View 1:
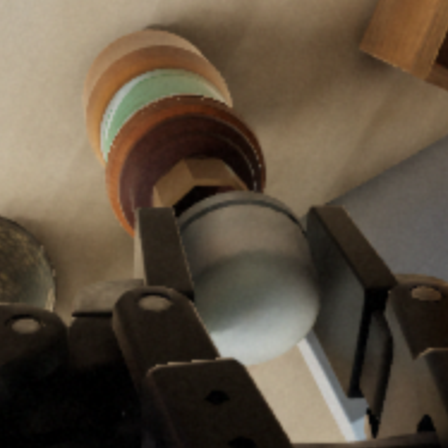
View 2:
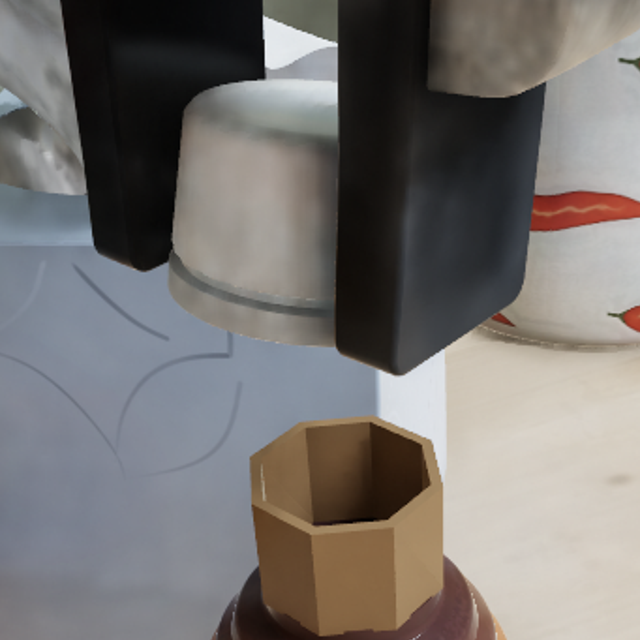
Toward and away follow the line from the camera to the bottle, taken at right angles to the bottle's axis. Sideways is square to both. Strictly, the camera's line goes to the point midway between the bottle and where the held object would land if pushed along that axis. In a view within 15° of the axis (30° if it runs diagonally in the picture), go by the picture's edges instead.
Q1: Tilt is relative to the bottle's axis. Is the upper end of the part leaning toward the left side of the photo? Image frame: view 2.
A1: No
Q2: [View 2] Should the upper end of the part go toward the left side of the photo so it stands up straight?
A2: Yes
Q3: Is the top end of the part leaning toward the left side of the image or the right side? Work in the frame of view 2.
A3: Right side
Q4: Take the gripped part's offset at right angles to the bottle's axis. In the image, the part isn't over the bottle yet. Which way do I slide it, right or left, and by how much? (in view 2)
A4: Right, 2.5 mm
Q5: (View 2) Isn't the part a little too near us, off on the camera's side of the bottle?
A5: Yes
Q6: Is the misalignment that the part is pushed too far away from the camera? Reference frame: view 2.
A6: No
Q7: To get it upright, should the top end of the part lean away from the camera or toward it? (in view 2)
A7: toward
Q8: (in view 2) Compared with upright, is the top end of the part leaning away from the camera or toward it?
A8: away
